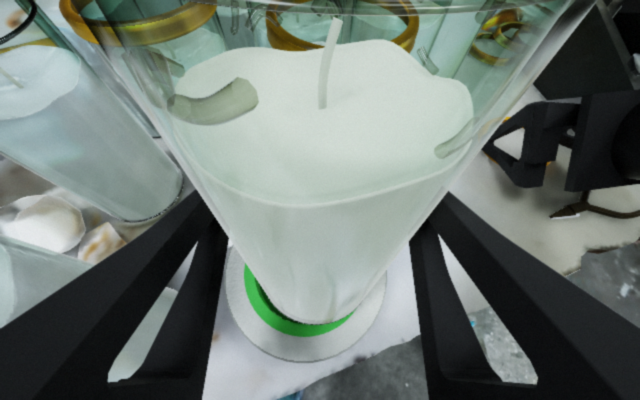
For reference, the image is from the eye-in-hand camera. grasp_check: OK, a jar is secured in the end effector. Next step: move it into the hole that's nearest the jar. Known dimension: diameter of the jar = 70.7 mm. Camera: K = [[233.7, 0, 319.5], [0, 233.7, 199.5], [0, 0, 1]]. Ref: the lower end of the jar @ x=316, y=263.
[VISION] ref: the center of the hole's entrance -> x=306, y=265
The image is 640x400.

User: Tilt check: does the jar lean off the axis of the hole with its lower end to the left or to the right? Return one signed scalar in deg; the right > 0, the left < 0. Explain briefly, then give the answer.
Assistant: Lower end at x=316, y=263
50 mm back along its center line: x=318, y=226
If it were straight, that would be at x=317, y=237
The difference has a component of 1.0 px to the right
At about 2.16 px/mm, that's 1.0 / 2.16 = 0.5 mm
Its top leans asin(0.5 / 50) = 1° that way, so its lower end points to the left
Final answer: -1
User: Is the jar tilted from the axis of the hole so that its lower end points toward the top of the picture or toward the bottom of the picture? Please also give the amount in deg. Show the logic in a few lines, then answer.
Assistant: Lower end at x=316, y=263
50 mm back along its center line: x=318, y=226
If it were straight, that would be at x=317, y=237
The difference has a component of 11.3 px toward the top of the picture
At about 2.04 px/mm, that's 11.3 / 2.04 = 5.5 mm
Its top leans asin(5.5 / 50) = 6° that way, so its lower end points toward the bottom of the picture
Final answer: Down, 6 degrees
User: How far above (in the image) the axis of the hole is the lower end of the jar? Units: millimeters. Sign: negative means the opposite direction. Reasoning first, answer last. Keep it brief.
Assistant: Lower end at x=316, y=263, hole at x=306, y=265
Gap along the axis ≈ 13.7 mm
Pushed straight in, it lands at x=316, y=268
Its miss has a component of 2.3 px toward the bottom of the picture
Scale that way ≈ 1.46 px/mm
Offset = 2.3 / 1.46 = 1.6 mm
Final answer: -1.6
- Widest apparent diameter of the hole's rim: 106 px
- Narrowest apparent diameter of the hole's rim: 102 px
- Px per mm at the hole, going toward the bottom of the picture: 1.5
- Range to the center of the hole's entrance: 17.0 cm
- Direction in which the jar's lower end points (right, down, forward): [-0.03, 0.57, 0.82]
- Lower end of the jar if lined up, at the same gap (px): x=305, y=260
